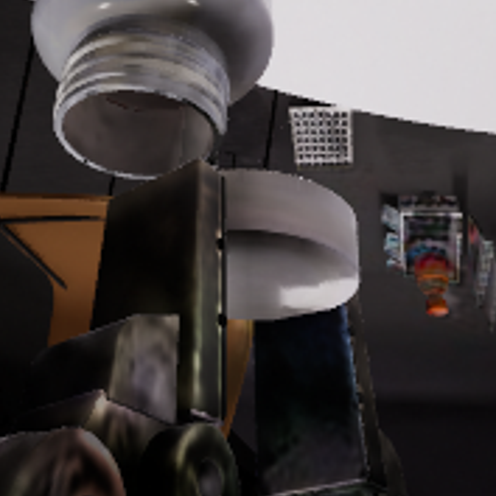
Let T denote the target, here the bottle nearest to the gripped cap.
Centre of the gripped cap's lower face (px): (248,224)
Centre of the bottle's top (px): (138,136)
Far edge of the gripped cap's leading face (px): (239,267)
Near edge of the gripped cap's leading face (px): (261,169)
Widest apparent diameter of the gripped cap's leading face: 212 px
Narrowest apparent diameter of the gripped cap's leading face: 99 px
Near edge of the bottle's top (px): (136,84)
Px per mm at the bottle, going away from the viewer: 2.7
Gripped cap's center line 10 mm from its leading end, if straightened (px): (248,276)
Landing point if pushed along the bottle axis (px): (250,150)
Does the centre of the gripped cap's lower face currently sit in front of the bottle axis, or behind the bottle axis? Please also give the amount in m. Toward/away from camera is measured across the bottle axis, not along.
0.0018 m behind
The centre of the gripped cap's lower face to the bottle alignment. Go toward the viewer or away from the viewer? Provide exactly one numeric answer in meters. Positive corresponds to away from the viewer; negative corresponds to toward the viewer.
-0.0018
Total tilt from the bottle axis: 0.9°
